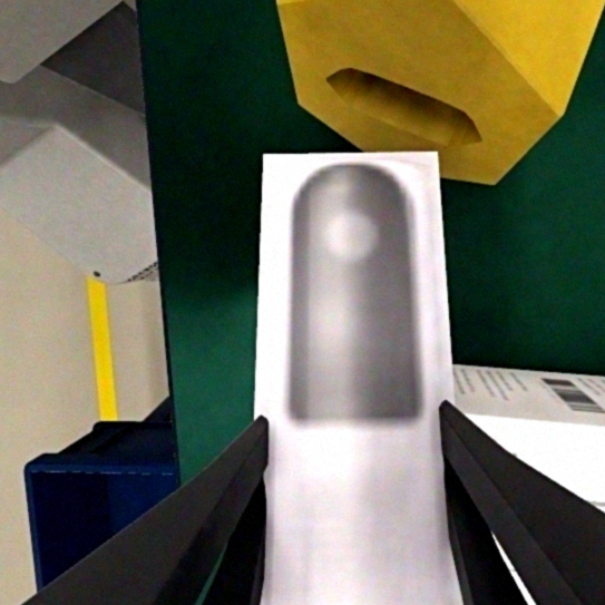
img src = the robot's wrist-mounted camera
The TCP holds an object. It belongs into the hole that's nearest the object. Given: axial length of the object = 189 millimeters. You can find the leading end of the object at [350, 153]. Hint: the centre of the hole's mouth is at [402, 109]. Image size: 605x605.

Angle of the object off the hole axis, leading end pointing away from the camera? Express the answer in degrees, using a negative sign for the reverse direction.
6
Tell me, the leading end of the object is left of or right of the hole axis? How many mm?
Left, 9.1 mm
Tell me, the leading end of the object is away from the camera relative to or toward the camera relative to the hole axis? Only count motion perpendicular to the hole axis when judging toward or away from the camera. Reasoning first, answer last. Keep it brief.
Leading end at [350, 153], hole at [402, 109]
Gap along the axis ≈ 23.6 mm
Pushed straight in, it lands at [380, 91]
Its miss has a component of 6.1 px toward the camera
Scale that way ≈ 1.8 px/mm
Offset = 6.1 / 1.8 = 3.4 mm
Final answer: Toward
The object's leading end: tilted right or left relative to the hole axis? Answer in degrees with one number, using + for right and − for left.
-24
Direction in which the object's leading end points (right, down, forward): [-0.02, -0.98, 0.21]
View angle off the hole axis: 57°
